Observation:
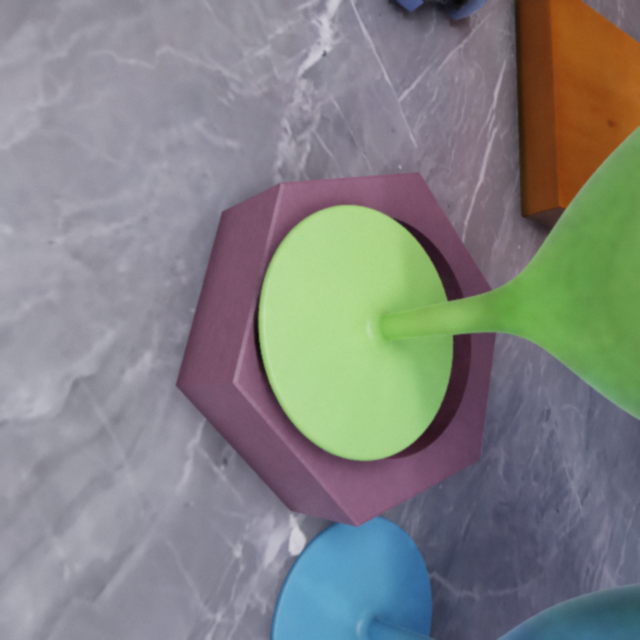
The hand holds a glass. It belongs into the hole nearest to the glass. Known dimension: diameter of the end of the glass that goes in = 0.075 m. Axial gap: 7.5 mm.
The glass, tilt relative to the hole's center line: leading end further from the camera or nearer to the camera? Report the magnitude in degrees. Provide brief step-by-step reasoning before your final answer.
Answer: If it were straight, the glass would be seen about 42° from end-on
It's seen about 43° from end-on
Its tail end leans 43 - 42 = 1° further from the camera, so its leading end points nearer to the camera
Answer: nearer, 1 deg
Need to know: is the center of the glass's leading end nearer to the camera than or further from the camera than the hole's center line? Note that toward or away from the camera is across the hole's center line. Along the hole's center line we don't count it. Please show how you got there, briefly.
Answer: Leading end at [365, 330], hole at [392, 335]
Gap along the axis ≈ 7.5 mm
Pushed straight in, it lands at [348, 332]
Its miss has a component of 42.6 px nearer to the camera
Scale that way ≈ 2.36 px/mm
Offset = 42.6 / 2.36 = 18.1 mm
Answer: nearer
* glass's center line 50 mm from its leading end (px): [508, 309]
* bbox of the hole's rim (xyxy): [292, 215, 471, 458]
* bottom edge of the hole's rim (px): [407, 456]
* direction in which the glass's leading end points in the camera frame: [-0.61, 0.11, 0.78]
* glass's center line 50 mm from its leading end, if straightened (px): [507, 311]
